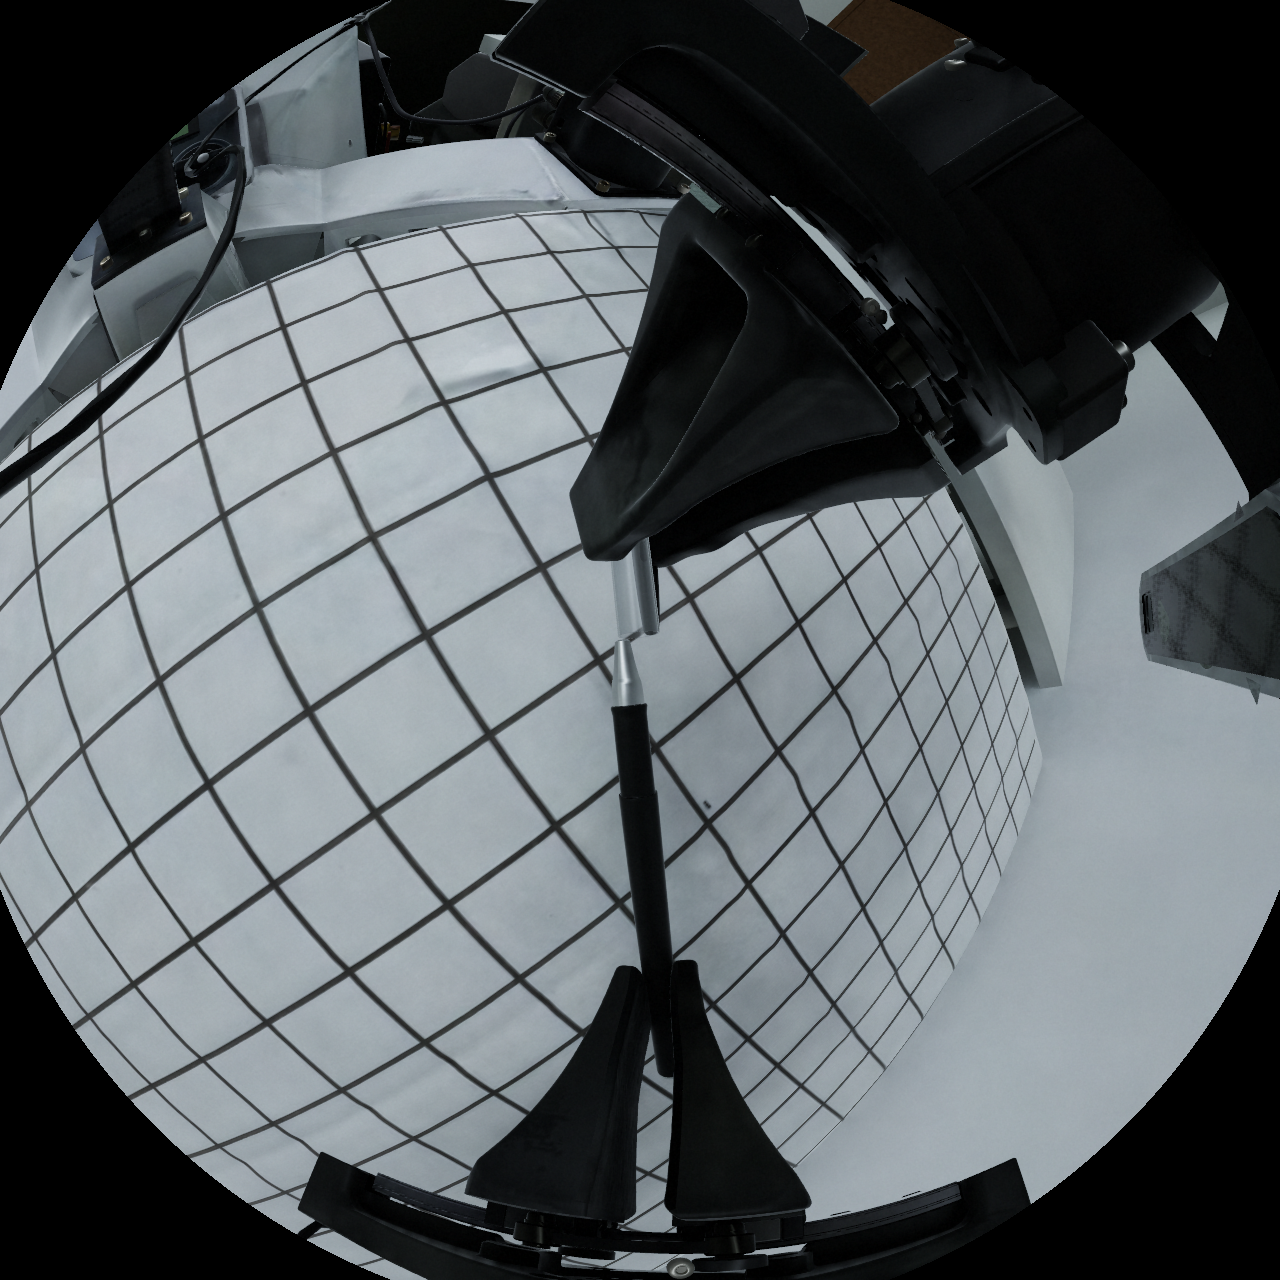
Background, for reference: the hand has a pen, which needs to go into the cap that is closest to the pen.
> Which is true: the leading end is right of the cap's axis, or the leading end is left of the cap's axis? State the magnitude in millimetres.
Left, 4.0 mm
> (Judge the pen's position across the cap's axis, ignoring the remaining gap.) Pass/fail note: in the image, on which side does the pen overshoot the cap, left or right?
Left
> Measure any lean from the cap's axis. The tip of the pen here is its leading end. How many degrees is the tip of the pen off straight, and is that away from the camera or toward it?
4°, toward the camera
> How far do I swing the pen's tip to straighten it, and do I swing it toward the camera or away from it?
4°, away from the camera
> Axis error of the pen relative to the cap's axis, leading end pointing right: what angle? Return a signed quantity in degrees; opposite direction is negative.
0
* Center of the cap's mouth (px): [639, 634]
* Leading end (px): [622, 640]
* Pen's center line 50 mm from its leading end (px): [643, 844]
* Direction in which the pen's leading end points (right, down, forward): [-0.10, -0.99, 0.06]
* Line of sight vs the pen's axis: 86 degrees
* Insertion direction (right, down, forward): [-0.11, -0.98, 0.13]
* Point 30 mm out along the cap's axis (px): [653, 765]
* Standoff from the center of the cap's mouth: 0.5 mm
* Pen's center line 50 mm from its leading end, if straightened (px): [645, 848]
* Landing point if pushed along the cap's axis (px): [622, 638]
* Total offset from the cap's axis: 4.6 mm
